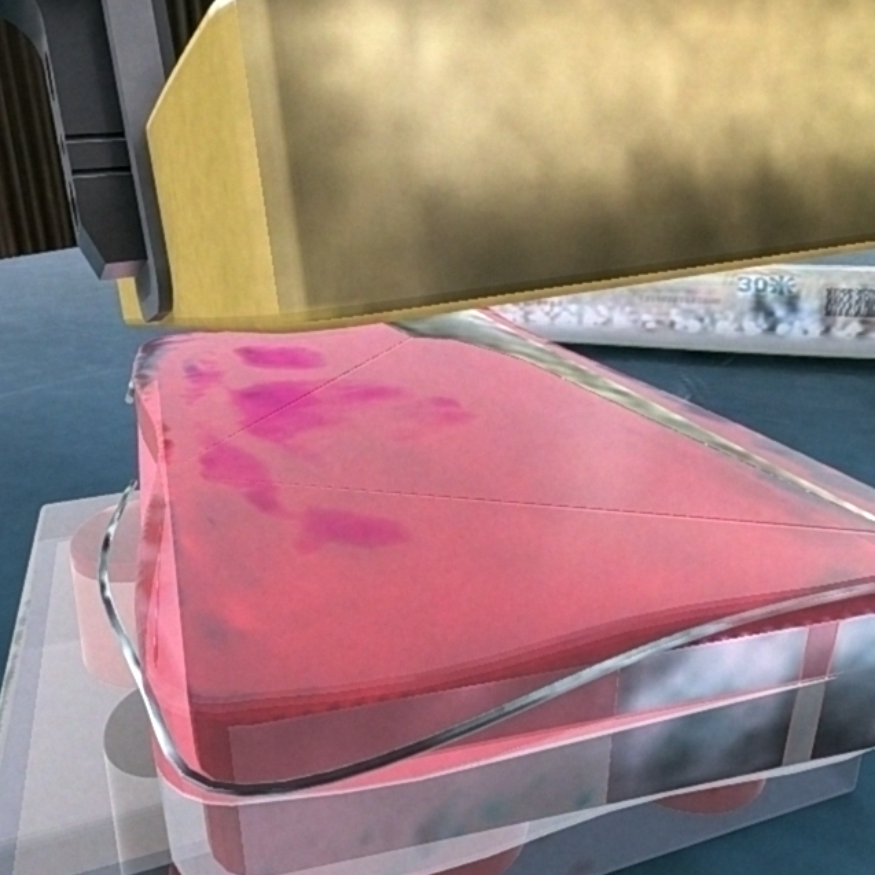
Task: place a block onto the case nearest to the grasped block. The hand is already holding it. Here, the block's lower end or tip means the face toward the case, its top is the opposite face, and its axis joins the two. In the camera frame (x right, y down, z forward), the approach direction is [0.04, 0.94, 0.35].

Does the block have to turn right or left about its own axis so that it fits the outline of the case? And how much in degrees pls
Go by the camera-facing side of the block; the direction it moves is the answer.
left, 8°
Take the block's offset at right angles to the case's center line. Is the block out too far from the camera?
Yes
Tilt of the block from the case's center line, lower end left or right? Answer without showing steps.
right
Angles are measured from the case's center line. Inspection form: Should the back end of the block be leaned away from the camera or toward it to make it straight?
The back end should be leaned 11° toward the camera.
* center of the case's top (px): (401, 399)
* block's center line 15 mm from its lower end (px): (387, 196)
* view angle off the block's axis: 88°
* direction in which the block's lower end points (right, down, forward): [0.12, 0.98, 0.16]
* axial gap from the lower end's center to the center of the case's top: 16 mm
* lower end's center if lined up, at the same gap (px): (399, 298)
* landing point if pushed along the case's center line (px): (400, 397)
